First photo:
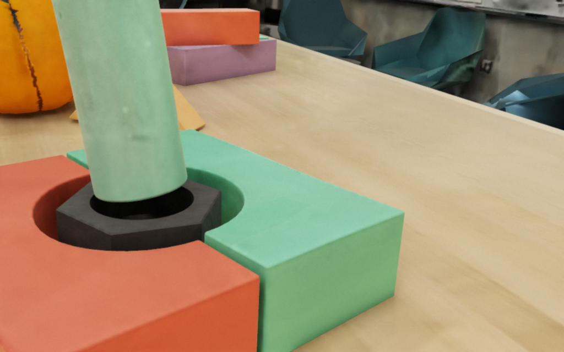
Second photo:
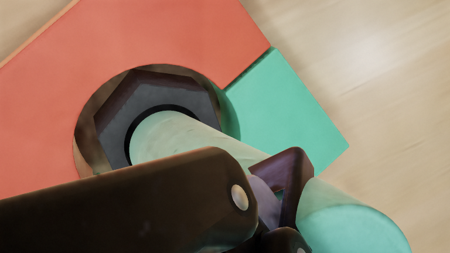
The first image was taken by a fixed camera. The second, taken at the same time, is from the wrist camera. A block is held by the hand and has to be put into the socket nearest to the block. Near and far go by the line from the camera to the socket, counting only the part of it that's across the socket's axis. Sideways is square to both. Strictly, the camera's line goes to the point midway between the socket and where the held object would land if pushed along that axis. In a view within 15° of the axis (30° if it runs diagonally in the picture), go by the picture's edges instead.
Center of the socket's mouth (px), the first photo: (142, 198)
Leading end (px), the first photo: (141, 186)
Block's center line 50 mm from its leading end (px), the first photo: (117, 62)
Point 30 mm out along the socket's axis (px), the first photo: (139, 128)
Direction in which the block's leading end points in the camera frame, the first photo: [0.11, 0.94, 0.31]
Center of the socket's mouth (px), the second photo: (166, 144)
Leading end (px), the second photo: (167, 148)
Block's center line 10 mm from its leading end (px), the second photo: (171, 152)
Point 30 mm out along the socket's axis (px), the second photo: (178, 166)
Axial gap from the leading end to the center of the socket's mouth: 6 mm
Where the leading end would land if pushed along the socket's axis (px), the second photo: (164, 144)
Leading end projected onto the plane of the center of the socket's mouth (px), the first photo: (142, 199)

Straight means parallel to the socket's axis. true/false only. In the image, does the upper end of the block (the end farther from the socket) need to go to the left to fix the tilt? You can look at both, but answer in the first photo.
false

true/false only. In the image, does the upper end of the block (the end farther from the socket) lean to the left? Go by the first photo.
true

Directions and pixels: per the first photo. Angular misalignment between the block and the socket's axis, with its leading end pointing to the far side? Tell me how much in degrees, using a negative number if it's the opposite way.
-4

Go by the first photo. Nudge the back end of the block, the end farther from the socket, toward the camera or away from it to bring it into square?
Toward the camera

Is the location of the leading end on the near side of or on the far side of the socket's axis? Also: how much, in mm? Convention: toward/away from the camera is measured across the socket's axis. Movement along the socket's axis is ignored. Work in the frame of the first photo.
Near side, 1 mm
